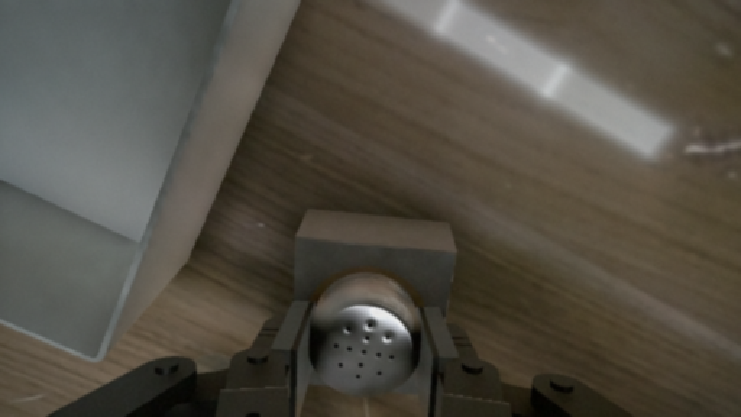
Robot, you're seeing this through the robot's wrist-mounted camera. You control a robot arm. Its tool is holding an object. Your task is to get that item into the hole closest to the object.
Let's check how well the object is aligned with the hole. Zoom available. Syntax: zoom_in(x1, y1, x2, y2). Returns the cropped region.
zoom_in(270, 190, 460, 380)
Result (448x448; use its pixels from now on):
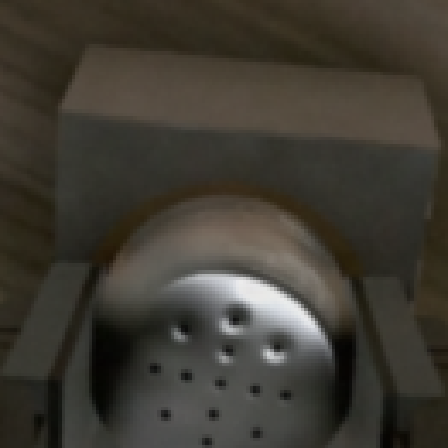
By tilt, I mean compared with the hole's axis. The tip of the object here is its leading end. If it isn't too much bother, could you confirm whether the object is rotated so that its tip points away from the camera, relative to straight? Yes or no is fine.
Yes
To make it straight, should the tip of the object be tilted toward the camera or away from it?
The tip should be tilted 10° toward the camera.
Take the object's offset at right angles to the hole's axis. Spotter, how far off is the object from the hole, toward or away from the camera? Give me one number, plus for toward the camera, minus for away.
+4 mm
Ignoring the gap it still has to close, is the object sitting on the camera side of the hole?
Yes
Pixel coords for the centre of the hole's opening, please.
(226, 309)
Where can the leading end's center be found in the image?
(225, 310)
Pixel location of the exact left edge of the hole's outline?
(103, 298)
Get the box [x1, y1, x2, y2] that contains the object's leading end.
[104, 195, 346, 421]
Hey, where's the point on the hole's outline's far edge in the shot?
(217, 410)
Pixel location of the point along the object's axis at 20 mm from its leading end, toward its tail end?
(220, 381)
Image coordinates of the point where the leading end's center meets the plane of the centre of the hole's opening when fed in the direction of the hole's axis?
(227, 287)
